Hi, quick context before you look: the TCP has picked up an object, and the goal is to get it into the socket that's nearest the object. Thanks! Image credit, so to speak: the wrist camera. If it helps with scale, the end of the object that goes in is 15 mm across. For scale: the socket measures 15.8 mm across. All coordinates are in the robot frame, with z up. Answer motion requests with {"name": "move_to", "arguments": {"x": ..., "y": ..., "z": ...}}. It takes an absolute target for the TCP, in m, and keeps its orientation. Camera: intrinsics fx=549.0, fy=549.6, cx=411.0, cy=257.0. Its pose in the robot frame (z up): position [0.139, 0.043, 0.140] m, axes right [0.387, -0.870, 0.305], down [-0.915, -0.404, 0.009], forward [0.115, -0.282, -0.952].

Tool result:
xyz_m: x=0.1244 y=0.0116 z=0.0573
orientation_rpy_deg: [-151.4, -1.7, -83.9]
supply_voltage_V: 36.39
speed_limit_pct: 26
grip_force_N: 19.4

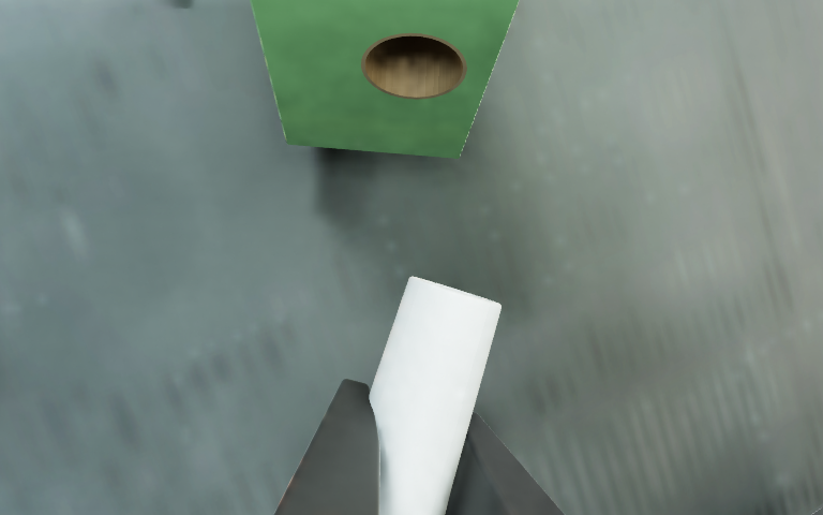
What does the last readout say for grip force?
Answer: 19.4 N

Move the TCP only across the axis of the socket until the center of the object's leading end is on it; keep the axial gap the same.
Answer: {"name": "move_to", "arguments": {"x": 0.1218, "y": 0.0183, "z": 0.0552}}
